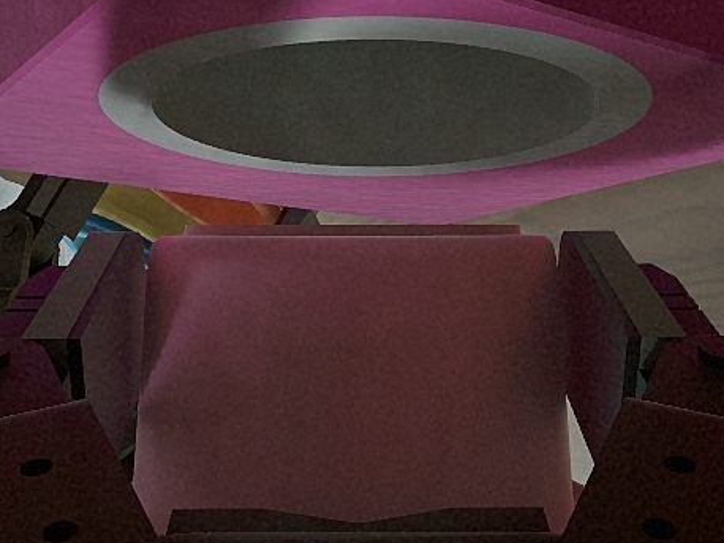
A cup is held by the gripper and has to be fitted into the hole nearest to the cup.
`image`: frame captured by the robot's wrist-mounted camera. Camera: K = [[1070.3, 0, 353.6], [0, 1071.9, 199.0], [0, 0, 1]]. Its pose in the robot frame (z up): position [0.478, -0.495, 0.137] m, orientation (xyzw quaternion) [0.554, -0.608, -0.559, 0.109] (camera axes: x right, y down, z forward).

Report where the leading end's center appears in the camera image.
(352, 225)
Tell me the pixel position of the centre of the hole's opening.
(374, 115)
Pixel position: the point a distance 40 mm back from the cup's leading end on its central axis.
(352, 502)
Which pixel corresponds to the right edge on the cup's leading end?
(532, 224)
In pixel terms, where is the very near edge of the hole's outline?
(377, 38)
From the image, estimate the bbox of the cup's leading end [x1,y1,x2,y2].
[170, 224, 533, 225]
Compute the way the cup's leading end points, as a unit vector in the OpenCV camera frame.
[0.00, -1.00, 0.03]
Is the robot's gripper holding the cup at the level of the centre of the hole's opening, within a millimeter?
no
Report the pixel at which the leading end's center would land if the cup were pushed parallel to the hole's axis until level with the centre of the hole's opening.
(353, 126)
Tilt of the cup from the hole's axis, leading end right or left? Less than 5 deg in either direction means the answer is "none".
none
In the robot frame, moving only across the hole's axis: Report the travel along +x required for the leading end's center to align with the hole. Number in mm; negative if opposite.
3
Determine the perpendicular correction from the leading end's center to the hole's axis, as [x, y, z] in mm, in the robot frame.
[3.5, -5.2, -0.5]
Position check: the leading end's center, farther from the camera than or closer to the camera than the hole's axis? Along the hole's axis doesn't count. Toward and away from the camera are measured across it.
farther
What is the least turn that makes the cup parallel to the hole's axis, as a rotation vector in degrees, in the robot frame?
[3, 8, 5]
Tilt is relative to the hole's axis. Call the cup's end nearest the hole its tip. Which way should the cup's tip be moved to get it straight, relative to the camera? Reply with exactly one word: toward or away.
away
